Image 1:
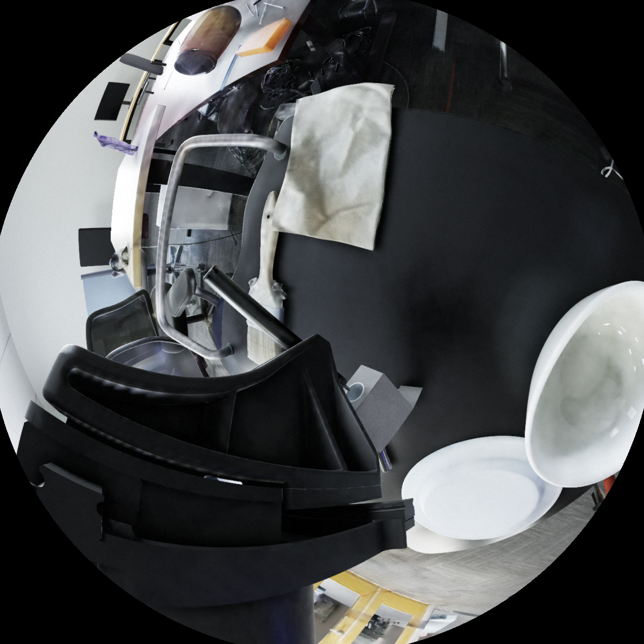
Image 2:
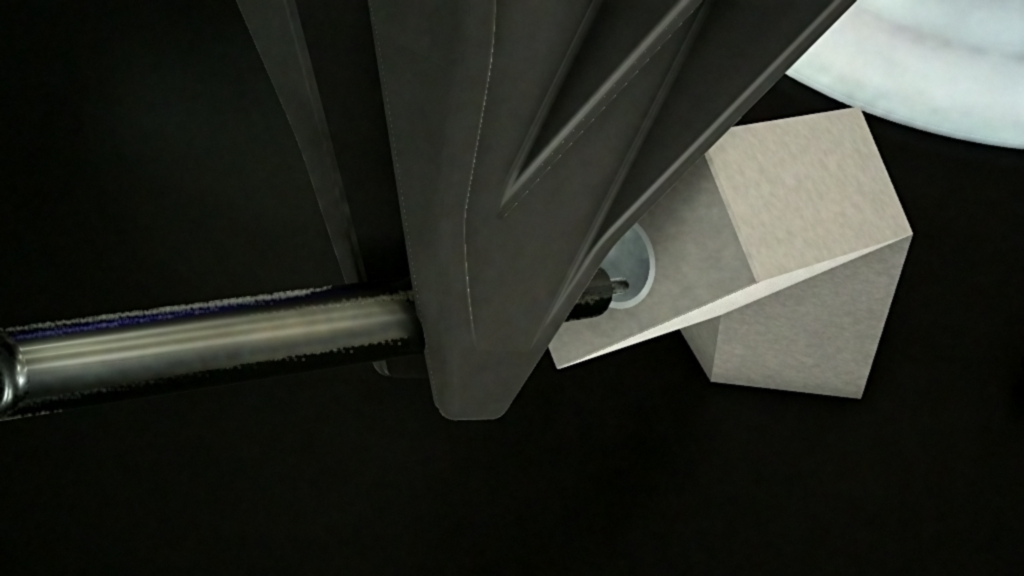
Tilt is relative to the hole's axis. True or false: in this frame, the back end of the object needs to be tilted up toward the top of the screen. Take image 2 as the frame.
False

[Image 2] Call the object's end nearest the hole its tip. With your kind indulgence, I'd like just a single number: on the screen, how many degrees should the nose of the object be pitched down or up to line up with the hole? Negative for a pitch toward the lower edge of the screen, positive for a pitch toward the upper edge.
+4°

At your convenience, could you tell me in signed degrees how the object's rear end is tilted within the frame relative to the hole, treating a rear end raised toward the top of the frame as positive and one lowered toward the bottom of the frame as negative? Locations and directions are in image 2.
+4°

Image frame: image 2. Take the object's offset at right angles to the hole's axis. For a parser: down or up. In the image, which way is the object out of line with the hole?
down

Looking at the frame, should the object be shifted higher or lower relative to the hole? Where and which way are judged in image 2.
Higher

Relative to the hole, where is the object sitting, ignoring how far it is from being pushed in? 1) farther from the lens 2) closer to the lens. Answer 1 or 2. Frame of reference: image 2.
2

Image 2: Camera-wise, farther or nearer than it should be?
Nearer

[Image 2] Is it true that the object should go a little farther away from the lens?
Yes

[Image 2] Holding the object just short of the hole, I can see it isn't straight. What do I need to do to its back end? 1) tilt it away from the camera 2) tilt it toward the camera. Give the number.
1

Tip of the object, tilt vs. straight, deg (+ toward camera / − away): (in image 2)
-3°
